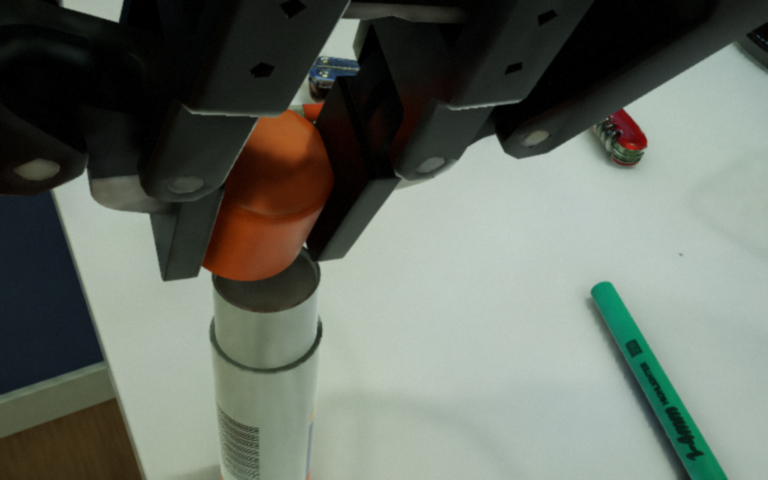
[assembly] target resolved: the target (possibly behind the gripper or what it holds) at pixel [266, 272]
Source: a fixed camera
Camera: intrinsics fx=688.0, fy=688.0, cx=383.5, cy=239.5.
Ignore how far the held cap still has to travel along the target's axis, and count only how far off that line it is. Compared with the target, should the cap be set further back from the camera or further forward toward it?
Further forward
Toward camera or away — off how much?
4.0 mm away from the camera.
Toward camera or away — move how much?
4.0 mm toward the camera.
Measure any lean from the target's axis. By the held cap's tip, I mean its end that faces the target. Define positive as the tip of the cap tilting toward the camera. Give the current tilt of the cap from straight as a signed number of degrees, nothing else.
-19
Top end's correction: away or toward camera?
away
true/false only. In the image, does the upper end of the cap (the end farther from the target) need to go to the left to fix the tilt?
true
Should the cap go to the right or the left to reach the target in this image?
The right
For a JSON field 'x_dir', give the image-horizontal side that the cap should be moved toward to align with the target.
right
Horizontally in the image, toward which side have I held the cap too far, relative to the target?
The left.
